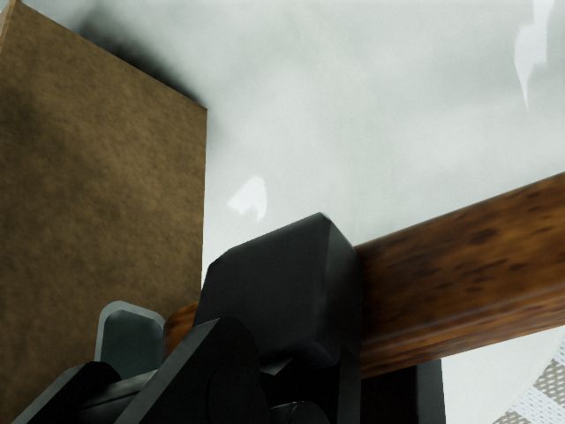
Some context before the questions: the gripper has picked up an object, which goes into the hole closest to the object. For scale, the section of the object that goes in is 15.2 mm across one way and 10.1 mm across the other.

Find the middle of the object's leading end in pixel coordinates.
[175, 368]

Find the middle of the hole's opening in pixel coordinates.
[133, 364]

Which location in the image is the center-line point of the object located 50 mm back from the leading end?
[514, 265]

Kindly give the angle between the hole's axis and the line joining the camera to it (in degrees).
36.9 degrees

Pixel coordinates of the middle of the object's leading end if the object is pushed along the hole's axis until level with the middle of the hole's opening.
[152, 379]

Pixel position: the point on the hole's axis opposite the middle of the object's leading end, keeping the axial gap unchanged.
[156, 352]

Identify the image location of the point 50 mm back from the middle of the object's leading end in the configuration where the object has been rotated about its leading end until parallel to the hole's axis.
[473, 225]

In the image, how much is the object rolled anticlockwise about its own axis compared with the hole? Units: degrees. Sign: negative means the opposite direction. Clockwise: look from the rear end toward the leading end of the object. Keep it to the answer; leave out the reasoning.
+3.6

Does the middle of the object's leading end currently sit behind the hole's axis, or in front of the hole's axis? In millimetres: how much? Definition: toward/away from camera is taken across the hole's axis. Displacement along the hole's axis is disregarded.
behind, 1.9 mm

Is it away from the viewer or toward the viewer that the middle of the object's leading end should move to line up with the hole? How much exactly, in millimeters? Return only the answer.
toward, 1.9 mm

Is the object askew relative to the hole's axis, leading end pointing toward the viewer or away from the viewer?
toward

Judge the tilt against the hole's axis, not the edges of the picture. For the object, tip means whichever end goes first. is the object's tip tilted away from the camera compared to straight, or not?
no

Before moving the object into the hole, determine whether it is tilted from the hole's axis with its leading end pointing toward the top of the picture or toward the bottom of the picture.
up

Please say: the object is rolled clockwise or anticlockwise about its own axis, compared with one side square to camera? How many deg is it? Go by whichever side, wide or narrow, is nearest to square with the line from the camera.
clockwise, 23.1 degrees
